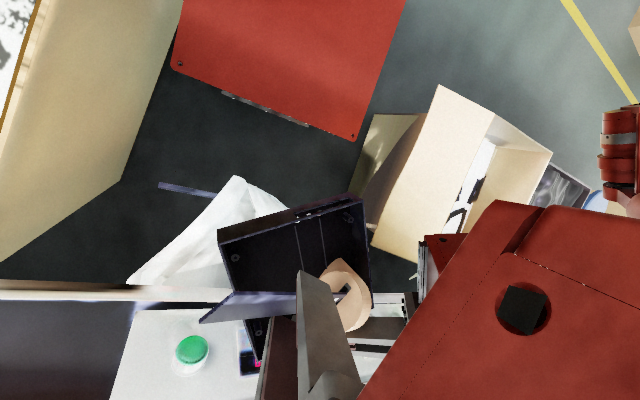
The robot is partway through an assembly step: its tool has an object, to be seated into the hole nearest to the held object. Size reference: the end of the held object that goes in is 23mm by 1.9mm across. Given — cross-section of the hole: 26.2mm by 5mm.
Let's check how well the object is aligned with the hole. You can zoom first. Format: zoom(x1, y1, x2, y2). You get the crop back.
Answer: zoom(270, 250, 370, 350)
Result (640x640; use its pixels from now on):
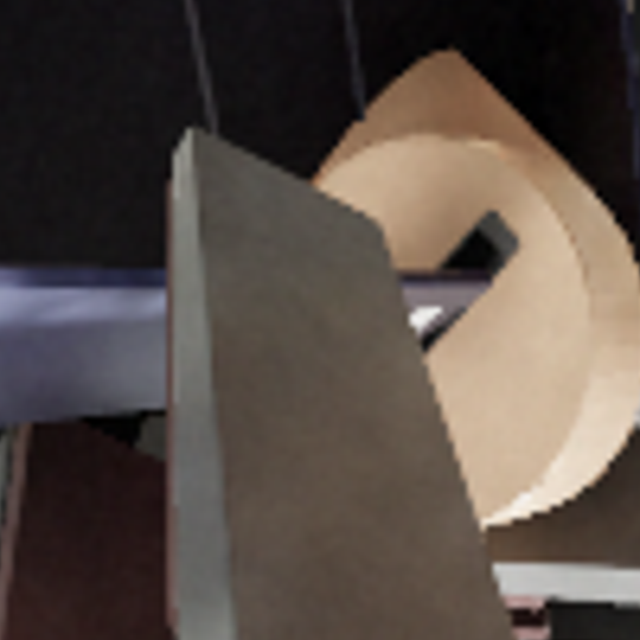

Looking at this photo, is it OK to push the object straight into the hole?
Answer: Not yet. Twist the object 13° counterclockwise, as seen from its back end. Then push it straight in.

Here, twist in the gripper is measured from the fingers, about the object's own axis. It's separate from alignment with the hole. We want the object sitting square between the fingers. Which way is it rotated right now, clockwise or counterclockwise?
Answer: Right now it's rotated clockwise, by 20°.

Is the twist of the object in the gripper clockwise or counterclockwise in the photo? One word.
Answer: clockwise

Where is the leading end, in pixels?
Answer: (418, 329)

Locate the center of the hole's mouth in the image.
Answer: (420, 324)

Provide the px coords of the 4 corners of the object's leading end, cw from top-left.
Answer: (342, 374), (490, 269), (498, 284), (348, 388)

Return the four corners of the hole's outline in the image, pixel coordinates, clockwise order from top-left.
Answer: (478, 226), (506, 259), (361, 422), (336, 387)

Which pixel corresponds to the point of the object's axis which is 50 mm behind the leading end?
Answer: (166, 344)

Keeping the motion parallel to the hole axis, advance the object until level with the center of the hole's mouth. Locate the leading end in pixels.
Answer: (419, 329)

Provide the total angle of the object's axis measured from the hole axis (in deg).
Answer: 1°
